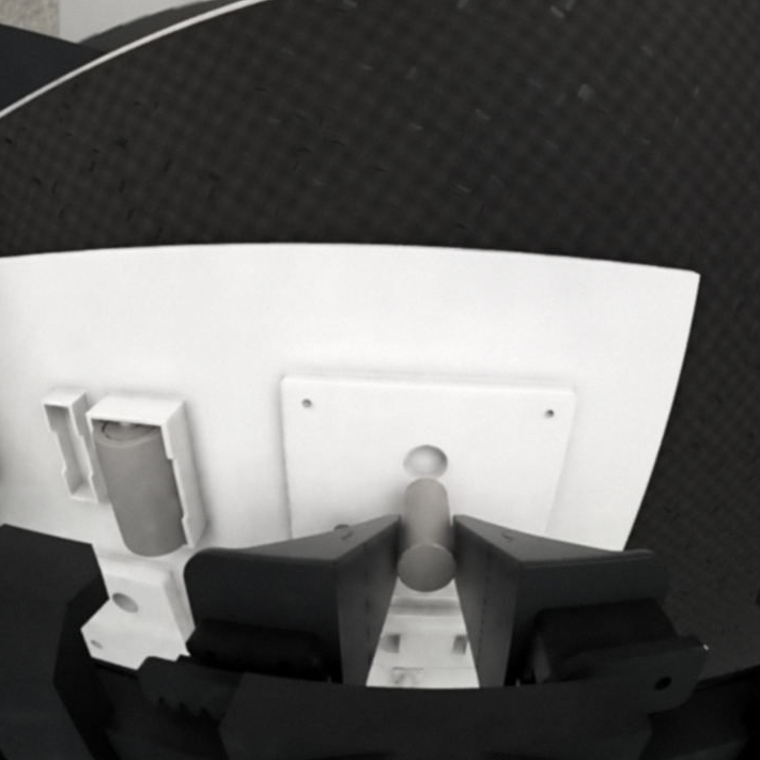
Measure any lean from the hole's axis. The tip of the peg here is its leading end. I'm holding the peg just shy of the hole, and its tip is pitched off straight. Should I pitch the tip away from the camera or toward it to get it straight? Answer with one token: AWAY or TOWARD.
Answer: TOWARD
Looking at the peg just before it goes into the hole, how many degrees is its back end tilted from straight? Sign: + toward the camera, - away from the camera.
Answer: +14°
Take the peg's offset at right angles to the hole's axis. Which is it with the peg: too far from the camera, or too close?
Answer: Too far from the camera, 3.3 mm.
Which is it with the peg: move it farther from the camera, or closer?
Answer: Move it closer to the camera, 3.3 mm.
